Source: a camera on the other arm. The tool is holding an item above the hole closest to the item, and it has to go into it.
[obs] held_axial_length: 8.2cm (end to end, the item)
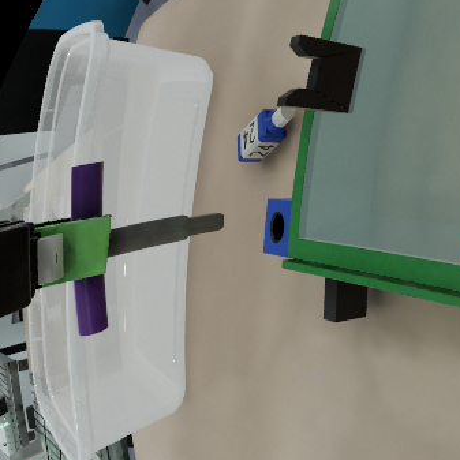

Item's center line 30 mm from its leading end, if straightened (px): (169, 225)
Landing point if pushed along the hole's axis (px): (277, 216)

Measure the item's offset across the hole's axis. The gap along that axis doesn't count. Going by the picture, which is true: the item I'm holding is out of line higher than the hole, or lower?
higher
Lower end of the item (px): (221, 220)
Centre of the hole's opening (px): (276, 227)
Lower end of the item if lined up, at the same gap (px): (221, 231)

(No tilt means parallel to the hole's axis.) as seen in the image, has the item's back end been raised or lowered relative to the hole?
it's been lowered.

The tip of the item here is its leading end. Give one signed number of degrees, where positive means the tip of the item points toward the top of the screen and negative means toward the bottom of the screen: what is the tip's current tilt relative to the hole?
4
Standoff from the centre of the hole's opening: 35 mm
